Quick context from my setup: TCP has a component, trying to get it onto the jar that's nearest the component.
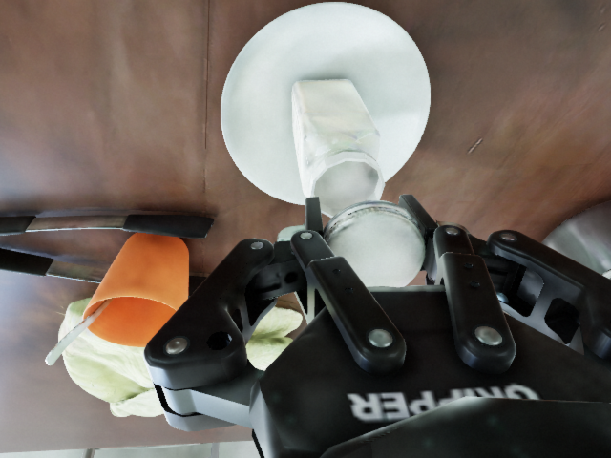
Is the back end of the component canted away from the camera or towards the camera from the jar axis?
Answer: Towards

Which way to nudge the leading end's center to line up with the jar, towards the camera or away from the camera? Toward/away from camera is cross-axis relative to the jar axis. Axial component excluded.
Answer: Towards
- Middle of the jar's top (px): (347, 190)
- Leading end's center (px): (369, 246)
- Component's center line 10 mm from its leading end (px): (373, 259)
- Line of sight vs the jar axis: 39°
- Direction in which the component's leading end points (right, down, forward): [-0.01, -0.48, 0.88]
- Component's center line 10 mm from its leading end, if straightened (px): (375, 263)
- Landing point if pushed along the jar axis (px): (352, 194)
